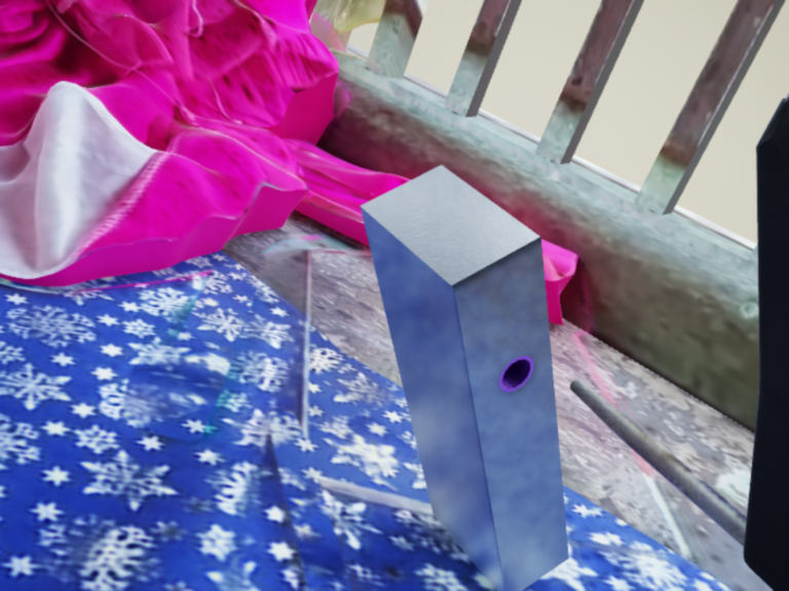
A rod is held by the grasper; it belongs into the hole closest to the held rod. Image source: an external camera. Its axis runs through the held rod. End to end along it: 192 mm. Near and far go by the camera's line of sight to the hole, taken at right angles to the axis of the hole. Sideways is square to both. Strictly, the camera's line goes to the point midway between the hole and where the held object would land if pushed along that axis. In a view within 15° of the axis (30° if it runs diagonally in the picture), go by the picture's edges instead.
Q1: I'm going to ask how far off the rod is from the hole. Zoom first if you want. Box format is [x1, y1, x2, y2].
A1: [480, 250, 700, 470]
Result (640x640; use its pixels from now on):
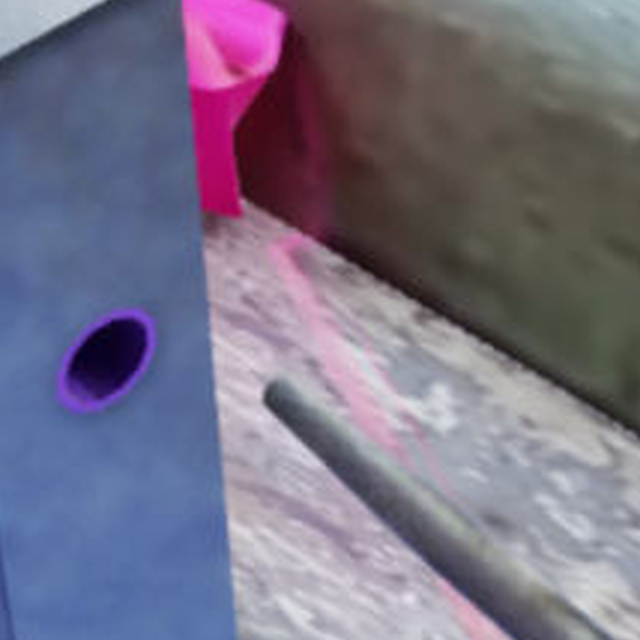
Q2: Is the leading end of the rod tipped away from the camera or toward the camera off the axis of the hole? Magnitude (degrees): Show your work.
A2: If it were straight, the rod would be seen about 57° from end-on
It's seen about 57° from end-on
Its back end leans 57 - 57 = 0°
Answer: 0°
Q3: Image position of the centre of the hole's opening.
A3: x=106, y=360
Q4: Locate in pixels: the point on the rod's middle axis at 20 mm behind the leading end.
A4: x=457, y=548
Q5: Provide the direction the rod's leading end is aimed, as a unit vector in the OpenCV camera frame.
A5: [-0.52, -0.50, 0.69]
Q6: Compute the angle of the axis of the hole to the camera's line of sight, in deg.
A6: 54°
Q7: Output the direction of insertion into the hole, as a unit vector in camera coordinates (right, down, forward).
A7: [-0.52, -0.50, 0.69]
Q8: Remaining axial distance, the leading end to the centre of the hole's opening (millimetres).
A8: 14.4 mm
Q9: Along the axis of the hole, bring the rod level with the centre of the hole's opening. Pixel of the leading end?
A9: x=150, y=282
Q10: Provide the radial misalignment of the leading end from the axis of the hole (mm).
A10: 7.3 mm
